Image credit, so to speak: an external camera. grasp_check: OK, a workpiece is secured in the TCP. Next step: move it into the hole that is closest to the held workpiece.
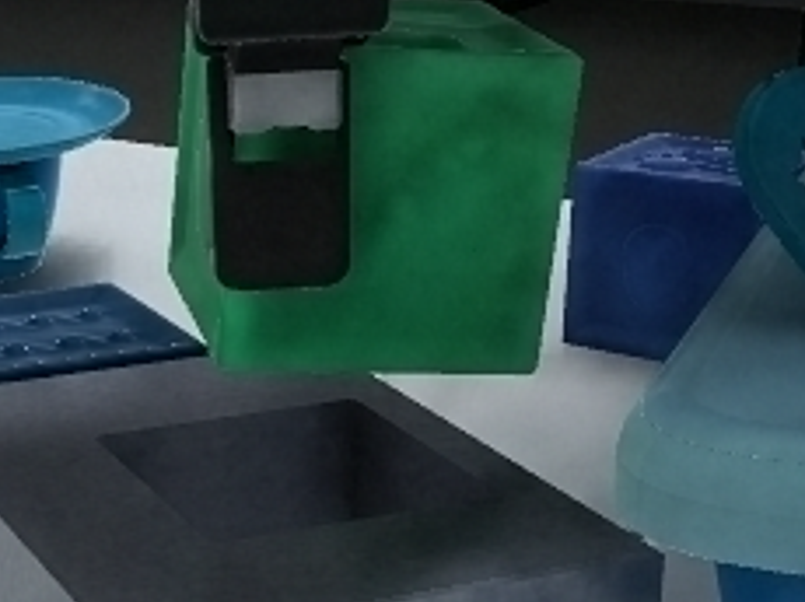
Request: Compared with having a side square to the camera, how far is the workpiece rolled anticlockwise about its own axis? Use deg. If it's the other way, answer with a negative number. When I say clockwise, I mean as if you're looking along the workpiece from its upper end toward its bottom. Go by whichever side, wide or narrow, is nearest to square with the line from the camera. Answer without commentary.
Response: 15

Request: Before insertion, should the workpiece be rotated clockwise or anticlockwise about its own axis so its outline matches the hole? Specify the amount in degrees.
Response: 14° anticlockwise

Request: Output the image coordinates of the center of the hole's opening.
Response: [289, 464]

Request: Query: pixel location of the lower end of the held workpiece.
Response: [341, 323]

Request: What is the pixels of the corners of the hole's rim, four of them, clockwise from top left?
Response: [92, 436], [354, 398], [504, 495], [211, 544]

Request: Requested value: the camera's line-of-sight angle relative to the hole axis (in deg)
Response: 69

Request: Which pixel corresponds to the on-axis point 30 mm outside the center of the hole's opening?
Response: [292, 304]

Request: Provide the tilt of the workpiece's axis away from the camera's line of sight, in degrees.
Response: 72

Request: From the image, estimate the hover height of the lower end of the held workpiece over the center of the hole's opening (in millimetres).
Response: 26

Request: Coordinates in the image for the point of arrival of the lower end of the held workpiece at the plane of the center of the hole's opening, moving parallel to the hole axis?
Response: [337, 462]

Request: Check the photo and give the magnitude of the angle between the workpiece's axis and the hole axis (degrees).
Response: 4

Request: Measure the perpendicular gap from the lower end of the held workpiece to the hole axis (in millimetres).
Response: 9
